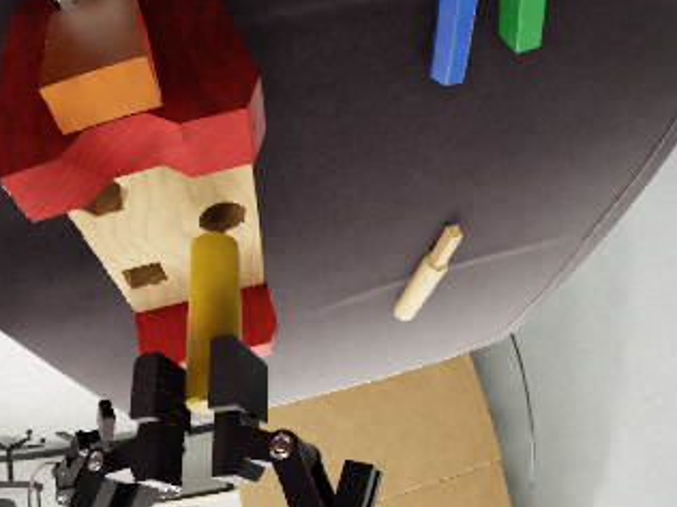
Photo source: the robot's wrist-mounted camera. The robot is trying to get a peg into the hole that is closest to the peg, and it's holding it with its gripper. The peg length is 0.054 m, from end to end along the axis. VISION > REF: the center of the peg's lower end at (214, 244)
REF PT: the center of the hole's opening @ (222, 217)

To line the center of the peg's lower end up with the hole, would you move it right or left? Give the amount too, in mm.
right, 5 mm

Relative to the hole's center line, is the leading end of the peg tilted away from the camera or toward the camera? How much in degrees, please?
away, 5°

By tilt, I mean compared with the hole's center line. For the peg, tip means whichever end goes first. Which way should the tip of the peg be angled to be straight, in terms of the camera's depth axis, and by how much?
Toward the camera, 5°

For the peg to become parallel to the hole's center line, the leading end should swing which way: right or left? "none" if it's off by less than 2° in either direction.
left
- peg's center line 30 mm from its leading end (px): (214, 328)
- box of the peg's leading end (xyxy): [190, 229, 238, 258]
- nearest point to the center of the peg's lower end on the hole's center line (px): (229, 242)
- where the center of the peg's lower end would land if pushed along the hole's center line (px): (208, 219)
